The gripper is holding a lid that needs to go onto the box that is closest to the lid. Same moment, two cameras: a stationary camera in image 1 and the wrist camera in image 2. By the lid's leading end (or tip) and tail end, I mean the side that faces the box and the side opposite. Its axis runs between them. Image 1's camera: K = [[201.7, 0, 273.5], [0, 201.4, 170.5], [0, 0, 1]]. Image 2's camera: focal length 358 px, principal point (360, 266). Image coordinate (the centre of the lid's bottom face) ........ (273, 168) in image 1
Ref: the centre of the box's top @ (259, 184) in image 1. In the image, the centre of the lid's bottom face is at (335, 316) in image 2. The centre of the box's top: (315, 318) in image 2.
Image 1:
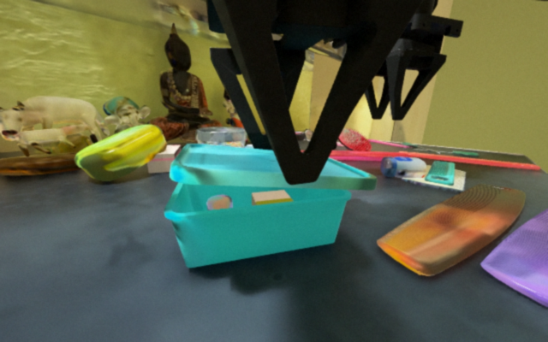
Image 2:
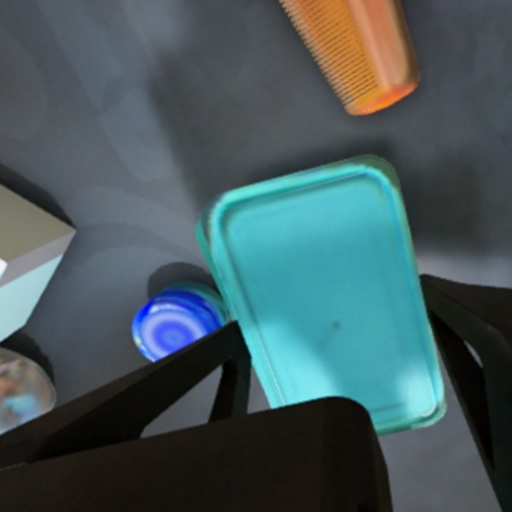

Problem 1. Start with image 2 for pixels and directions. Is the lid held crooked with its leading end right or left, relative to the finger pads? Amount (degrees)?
0°
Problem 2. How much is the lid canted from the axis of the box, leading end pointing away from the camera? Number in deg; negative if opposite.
7
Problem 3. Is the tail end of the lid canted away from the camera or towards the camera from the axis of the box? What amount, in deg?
7° towards
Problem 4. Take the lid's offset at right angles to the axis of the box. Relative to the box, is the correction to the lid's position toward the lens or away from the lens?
Away from the lens
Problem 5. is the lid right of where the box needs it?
yes
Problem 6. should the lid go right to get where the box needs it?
no
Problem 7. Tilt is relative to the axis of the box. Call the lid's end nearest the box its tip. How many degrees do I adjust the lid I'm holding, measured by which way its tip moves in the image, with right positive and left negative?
-3°
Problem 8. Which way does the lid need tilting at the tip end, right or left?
Left
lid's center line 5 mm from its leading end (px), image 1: (274, 161)
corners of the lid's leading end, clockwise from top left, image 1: (185, 151), (321, 162), (384, 190), (164, 183)
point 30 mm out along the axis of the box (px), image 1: (258, 141)
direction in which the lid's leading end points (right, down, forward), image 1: [-0.14, 0.96, 0.24]
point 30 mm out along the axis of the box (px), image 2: (309, 364)
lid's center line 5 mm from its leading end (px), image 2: (334, 322)
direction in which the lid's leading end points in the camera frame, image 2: [-0.02, -0.29, 0.96]
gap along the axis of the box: 14.1 mm
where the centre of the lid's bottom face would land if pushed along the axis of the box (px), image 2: (335, 298)
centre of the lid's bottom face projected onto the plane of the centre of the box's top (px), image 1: (273, 189)
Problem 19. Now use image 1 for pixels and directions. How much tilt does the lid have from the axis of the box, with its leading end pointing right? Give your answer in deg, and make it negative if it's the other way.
-7
